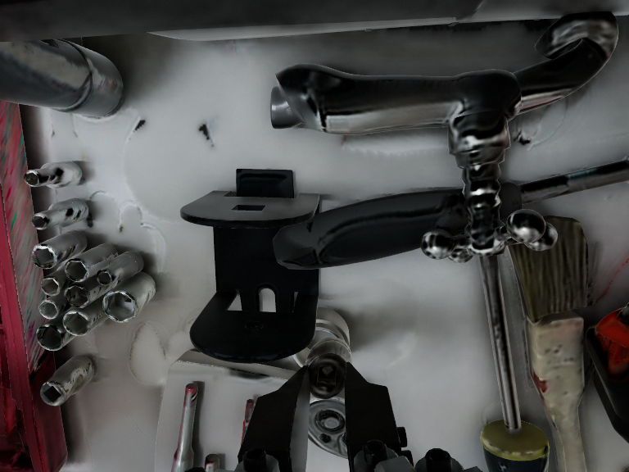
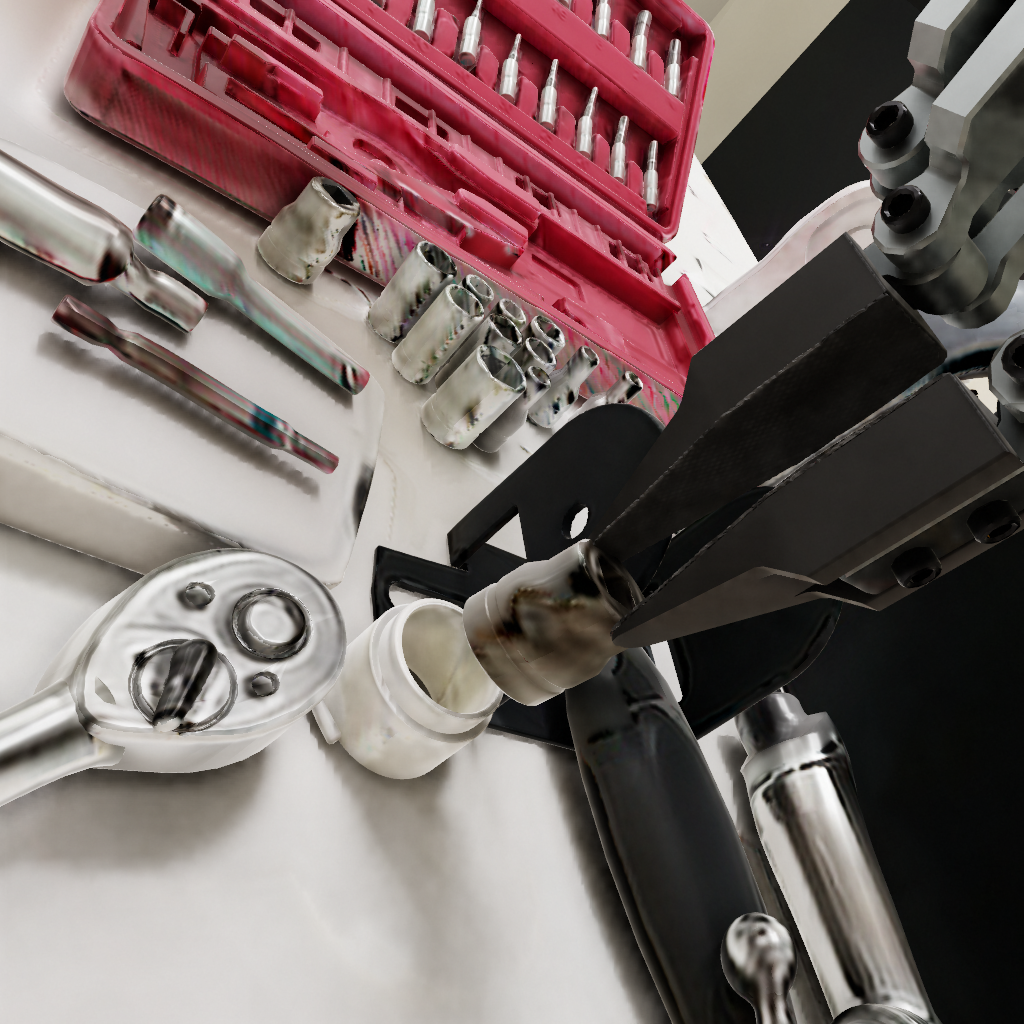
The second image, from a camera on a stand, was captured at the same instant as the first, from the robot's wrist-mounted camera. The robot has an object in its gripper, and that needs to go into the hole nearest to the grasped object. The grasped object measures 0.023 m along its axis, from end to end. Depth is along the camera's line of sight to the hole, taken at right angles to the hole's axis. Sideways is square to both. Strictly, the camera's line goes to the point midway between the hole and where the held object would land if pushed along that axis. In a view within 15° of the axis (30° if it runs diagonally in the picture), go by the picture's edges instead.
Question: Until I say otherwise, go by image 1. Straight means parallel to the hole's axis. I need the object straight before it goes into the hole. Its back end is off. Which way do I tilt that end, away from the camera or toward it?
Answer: Away from the camera.
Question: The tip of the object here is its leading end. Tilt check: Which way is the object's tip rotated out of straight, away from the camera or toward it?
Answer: The tip is rotated 11° away from the camera.
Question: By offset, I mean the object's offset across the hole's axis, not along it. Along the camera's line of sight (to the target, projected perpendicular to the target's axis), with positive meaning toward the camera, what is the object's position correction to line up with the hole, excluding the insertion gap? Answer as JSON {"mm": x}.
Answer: {"mm": -2.2}
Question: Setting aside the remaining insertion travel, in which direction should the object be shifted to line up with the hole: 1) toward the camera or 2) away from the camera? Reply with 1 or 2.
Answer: 2
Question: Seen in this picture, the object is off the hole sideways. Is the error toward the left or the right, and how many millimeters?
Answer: Toward the right, 4.5 mm
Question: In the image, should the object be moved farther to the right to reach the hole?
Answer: No
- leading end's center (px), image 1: (329, 359)
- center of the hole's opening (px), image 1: (319, 350)
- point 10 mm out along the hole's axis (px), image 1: (318, 362)
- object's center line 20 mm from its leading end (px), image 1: (327, 377)
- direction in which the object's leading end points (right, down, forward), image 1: [0.06, -0.05, 1.00]
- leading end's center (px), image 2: (502, 651)
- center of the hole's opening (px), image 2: (452, 657)
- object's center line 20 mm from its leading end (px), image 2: (599, 592)
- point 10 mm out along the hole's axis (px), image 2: (487, 627)
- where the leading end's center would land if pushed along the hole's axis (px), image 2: (464, 683)
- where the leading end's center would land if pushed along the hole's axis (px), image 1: (329, 347)
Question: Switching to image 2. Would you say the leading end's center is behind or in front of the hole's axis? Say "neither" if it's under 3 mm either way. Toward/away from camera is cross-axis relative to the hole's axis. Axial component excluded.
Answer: neither
